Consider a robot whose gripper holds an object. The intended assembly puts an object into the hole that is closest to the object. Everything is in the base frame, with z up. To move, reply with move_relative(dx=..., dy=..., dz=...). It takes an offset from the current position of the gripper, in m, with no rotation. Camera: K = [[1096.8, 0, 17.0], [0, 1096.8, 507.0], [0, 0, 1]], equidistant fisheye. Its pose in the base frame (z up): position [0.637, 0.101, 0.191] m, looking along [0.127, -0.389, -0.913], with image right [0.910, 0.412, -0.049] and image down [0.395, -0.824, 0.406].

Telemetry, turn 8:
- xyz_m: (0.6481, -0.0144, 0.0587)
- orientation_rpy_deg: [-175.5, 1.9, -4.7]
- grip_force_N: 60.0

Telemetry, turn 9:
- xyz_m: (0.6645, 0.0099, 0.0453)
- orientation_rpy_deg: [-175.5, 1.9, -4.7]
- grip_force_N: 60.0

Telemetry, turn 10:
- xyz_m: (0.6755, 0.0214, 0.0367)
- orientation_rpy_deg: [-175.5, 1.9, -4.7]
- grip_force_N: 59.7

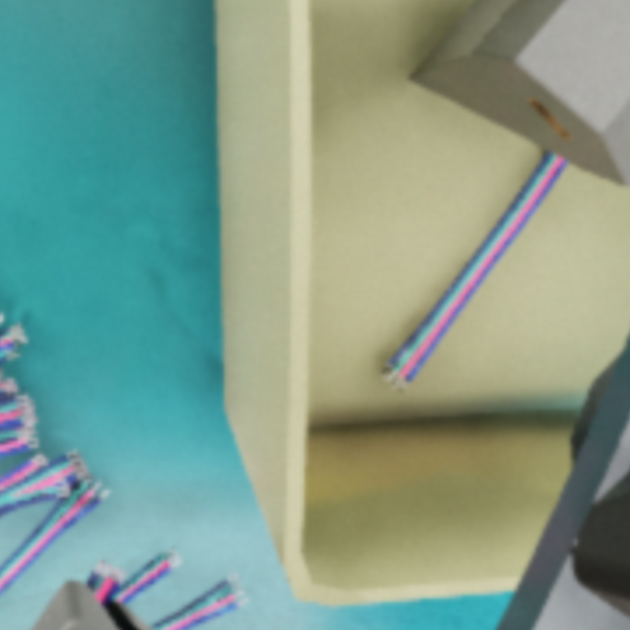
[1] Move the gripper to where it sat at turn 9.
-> move_relative(dx=-0.0110, dy=-0.0115, dz=0.0086)
